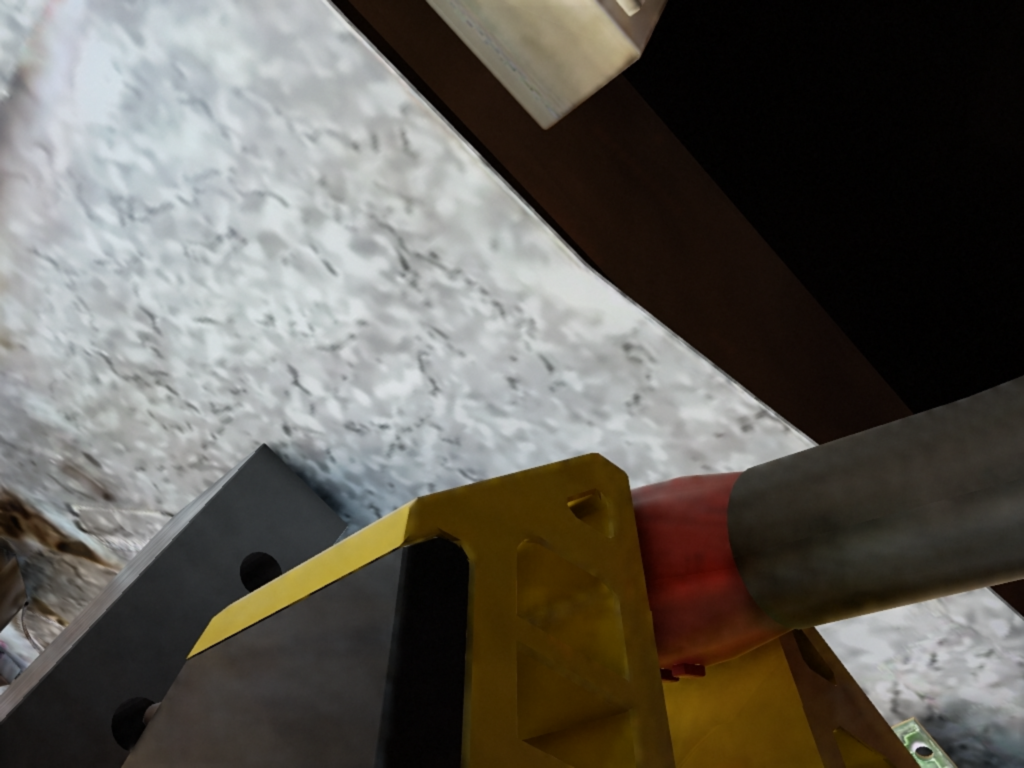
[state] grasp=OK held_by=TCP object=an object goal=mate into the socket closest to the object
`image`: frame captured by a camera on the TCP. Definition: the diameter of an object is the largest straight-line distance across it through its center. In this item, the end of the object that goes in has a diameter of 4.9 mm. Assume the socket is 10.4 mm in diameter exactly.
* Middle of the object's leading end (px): (142, 721)
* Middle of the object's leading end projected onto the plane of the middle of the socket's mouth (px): (137, 724)
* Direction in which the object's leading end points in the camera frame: [-0.64, 0.33, 0.70]

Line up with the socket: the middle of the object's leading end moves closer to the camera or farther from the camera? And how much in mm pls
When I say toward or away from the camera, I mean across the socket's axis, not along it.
Farther, 0.1 mm
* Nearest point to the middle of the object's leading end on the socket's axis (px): (143, 722)
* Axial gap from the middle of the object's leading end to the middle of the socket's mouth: 2.3 mm
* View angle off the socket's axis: 25 degrees
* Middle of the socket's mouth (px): (138, 724)

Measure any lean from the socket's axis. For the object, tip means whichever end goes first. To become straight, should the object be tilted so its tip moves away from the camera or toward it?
It should be tilted so its tip moves toward the camera.

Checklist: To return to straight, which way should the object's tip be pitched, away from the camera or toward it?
The tip should be pitched 3° toward the camera.
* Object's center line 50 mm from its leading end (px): (265, 687)
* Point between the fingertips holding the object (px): (640, 522)

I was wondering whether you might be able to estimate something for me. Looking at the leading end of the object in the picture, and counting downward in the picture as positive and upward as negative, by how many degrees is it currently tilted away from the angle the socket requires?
-5°
